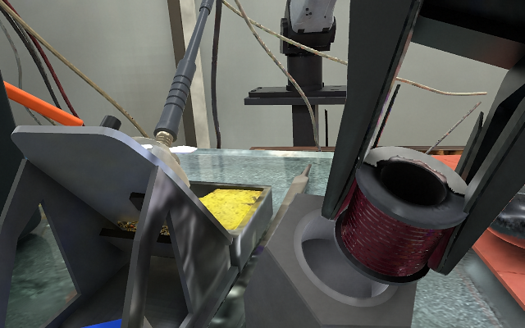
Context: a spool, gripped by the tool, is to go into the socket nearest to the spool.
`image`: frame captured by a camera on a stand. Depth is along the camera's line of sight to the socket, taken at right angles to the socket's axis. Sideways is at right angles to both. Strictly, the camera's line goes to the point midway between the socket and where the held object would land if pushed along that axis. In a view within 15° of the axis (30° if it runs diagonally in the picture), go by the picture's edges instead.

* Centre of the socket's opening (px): x=347, y=252
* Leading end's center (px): x=381, y=242
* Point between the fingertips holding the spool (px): x=385, y=237
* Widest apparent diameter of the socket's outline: 102 px
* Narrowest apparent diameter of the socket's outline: 72 px
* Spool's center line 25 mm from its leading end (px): x=411, y=184
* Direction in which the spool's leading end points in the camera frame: [-0.12, 0.76, 0.63]
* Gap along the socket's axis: 9.4 mm
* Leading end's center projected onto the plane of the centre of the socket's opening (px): x=368, y=258
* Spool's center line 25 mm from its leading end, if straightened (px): x=424, y=190
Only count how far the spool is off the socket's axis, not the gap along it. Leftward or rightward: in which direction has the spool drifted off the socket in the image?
Rightward
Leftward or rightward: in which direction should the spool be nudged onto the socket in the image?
Leftward
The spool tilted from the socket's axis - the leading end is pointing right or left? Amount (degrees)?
Right, 8°
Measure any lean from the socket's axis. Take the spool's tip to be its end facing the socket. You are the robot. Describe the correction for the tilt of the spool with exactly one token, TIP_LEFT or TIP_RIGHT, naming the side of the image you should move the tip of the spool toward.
TIP_LEFT
